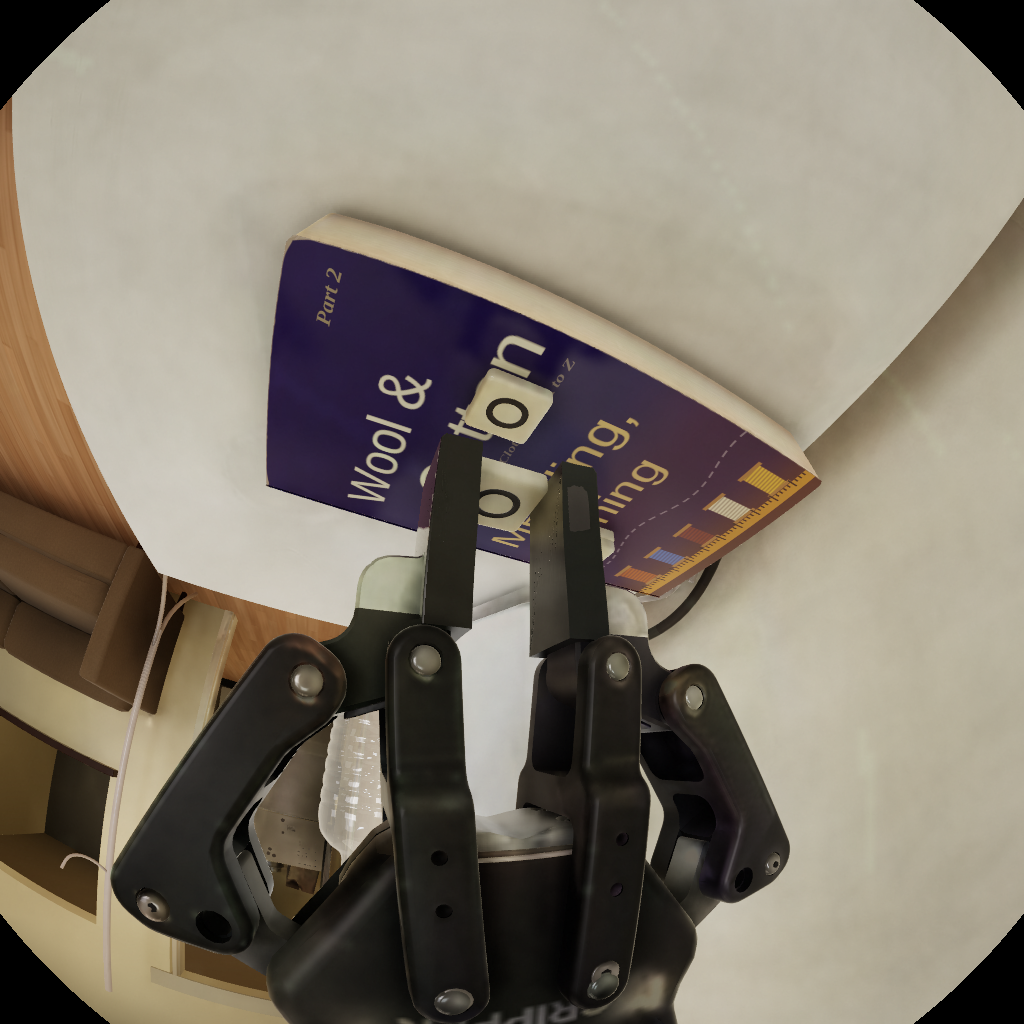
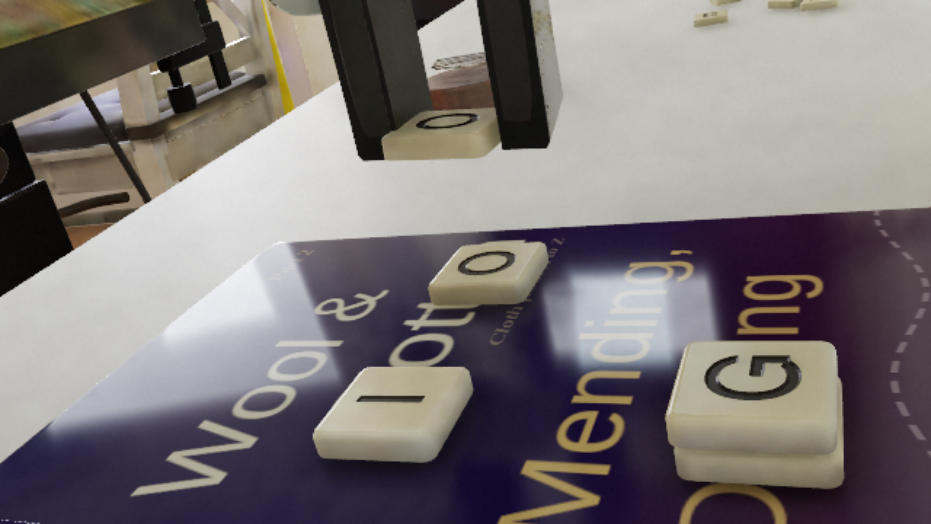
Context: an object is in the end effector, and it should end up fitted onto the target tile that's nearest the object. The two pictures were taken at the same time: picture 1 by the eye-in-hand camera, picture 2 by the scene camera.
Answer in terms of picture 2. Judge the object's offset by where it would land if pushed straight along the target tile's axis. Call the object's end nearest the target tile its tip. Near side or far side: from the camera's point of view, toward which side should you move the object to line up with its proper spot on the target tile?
Far side

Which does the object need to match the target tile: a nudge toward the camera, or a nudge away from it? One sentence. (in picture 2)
It needs a nudge away from the camera.

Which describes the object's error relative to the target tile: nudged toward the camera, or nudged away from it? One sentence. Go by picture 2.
It's nudged toward the camera.

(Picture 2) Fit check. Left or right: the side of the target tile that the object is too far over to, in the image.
Left

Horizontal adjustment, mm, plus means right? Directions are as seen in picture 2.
2 mm

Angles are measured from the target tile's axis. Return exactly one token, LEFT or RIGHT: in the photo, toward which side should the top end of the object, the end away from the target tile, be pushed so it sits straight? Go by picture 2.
LEFT

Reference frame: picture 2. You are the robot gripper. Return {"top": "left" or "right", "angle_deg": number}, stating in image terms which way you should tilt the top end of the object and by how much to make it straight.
{"top": "left", "angle_deg": 4}
